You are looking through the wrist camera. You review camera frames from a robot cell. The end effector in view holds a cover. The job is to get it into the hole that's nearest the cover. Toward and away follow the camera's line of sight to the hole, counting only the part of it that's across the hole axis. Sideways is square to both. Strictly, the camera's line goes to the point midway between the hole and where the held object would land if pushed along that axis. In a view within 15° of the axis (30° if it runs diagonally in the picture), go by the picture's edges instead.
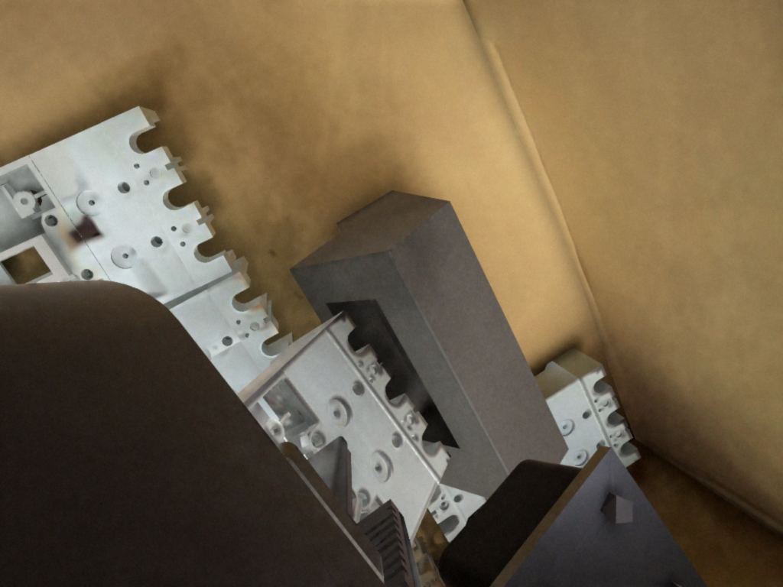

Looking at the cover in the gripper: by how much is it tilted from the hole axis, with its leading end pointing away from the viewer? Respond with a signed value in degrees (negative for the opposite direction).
23.7
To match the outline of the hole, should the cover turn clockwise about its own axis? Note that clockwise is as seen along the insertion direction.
yes
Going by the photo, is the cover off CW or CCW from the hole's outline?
It's off 13.0° CCW.
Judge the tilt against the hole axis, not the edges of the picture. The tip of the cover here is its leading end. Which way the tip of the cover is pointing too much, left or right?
It points too much to the left.
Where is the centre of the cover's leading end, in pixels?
(370, 398)
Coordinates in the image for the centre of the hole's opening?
(392, 375)
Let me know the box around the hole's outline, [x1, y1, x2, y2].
[325, 299, 460, 448]
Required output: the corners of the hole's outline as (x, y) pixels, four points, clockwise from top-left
(325, 303), (375, 299), (460, 448), (405, 436)
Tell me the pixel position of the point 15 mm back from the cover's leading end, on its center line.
(354, 419)
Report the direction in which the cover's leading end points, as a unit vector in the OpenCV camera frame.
[0.37, -0.39, 0.84]
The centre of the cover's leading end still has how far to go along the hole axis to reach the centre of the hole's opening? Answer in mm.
15.1 mm
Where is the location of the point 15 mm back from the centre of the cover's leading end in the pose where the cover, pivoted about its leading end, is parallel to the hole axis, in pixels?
(346, 422)
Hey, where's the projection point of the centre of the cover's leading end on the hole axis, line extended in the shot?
(370, 398)
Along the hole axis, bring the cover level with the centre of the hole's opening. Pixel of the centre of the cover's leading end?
(392, 375)
